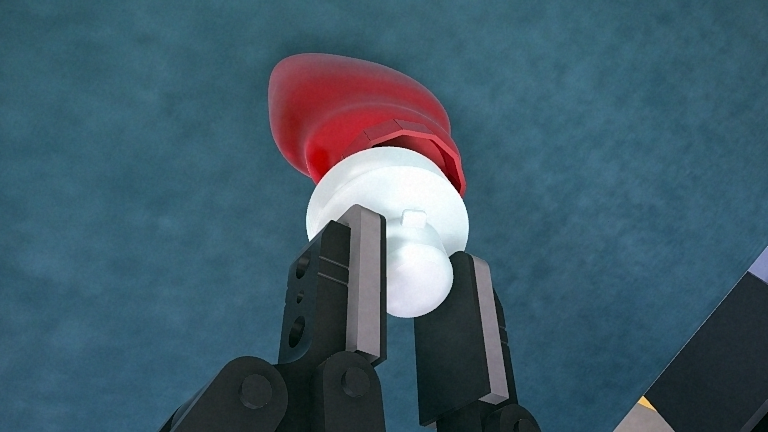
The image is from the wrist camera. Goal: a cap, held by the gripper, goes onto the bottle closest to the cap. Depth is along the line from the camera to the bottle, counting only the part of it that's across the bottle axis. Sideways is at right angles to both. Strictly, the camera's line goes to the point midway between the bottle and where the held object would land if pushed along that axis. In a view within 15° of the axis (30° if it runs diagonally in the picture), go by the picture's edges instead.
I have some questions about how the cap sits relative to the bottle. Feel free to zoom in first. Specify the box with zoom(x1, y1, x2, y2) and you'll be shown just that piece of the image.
zoom(200, 40, 550, 390)
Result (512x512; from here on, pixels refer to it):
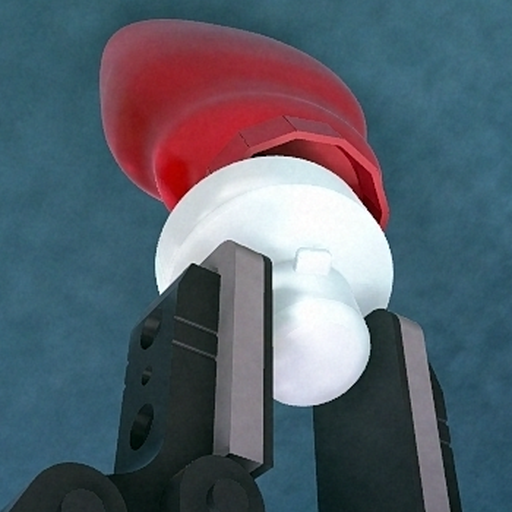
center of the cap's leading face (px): [264, 257]
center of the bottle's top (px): [299, 222]
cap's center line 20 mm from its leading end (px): [290, 311]
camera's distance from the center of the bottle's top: 17.7 cm
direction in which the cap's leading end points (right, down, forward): [-0.23, -0.46, 0.86]
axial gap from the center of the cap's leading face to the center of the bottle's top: 4 mm
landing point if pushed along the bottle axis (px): [260, 249]
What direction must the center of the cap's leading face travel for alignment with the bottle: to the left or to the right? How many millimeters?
right, 9 mm
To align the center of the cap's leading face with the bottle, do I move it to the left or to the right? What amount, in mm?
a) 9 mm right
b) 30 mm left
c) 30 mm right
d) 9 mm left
a
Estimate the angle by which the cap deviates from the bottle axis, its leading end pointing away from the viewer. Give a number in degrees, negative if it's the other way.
-7
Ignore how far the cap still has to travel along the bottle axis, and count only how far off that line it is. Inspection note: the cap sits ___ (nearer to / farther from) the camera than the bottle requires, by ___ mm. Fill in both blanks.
Farther from, 1 mm
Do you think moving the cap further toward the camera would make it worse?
No
